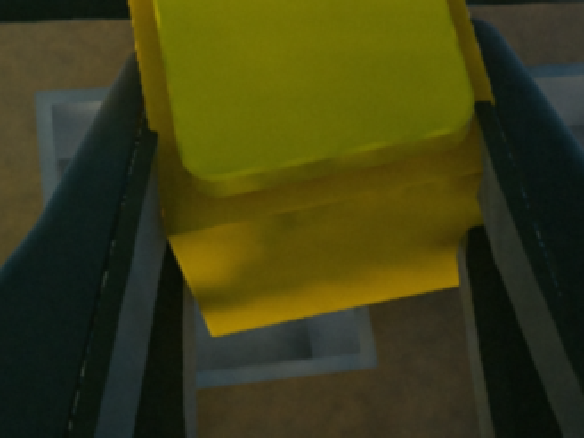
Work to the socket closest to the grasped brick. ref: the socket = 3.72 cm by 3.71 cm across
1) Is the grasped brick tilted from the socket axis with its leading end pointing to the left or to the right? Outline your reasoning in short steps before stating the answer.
Leading end at (318, 181)
30 mm back along its center line: (309, 81)
If it were straight, that would be at (396, 83)
The difference has a component of 84.0 px to the left
At about 9.56 px/mm, that's 84.0 / 9.56 = 8.8 mm
Its rear end leans asin(8.8 / 30) = 17° that way, so its leading end points to the right
Final answer: right
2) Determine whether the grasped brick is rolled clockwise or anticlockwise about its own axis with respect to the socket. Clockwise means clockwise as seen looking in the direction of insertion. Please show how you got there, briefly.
Across its leading end, its midline runs from (189, 208) to (446, 155)
Matched to the socket, that would run from (189, 204) to (447, 159)
So it's rolled about 2° anticlockwise
Final answer: anticlockwise
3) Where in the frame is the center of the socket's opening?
(203, 226)
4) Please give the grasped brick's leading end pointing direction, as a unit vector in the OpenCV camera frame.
[0.06, 0.45, 0.89]
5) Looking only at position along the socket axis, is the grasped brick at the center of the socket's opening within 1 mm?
no
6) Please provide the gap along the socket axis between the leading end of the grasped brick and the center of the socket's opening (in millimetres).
19.1 mm
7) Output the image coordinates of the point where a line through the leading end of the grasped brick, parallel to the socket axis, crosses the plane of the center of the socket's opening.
(281, 229)
